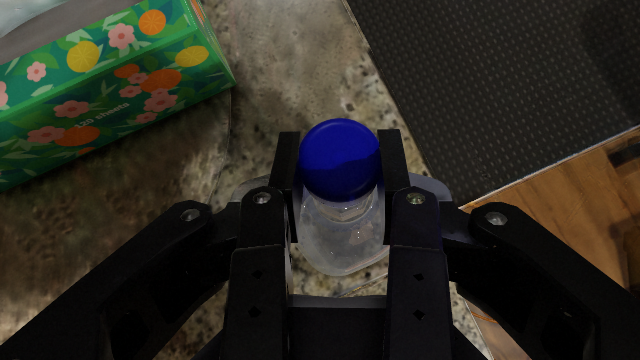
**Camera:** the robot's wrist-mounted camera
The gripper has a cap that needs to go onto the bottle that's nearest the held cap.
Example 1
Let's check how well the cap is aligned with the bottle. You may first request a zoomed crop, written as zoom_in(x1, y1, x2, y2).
zoom_in(260, 80, 420, 240)
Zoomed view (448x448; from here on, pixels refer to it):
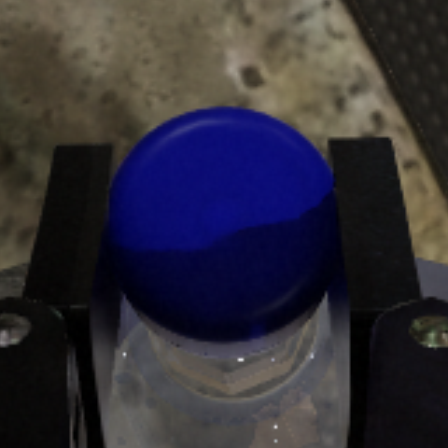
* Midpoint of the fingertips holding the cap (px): (225, 198)
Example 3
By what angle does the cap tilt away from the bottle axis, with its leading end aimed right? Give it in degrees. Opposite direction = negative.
-1
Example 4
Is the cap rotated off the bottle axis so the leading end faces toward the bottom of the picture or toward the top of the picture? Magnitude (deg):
0 deg
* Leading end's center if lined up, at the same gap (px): (227, 293)
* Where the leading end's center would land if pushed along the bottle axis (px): (225, 255)
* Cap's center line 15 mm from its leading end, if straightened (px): (220, 226)
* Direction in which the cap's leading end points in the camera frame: [0.06, 0.18, 0.98]
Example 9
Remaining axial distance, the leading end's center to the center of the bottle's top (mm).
Unclear when looking along the axis: about 0 to 6 mm. A look from the side would settle it.
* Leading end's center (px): (224, 251)
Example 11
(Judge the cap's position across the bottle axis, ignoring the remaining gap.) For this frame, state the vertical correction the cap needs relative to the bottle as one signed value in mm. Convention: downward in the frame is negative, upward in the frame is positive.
-6 mm
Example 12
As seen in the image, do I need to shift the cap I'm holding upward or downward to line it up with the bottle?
downward
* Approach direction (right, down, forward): [0.09, 0.18, 0.98]
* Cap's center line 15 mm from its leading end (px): (223, 226)
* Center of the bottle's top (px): (228, 296)
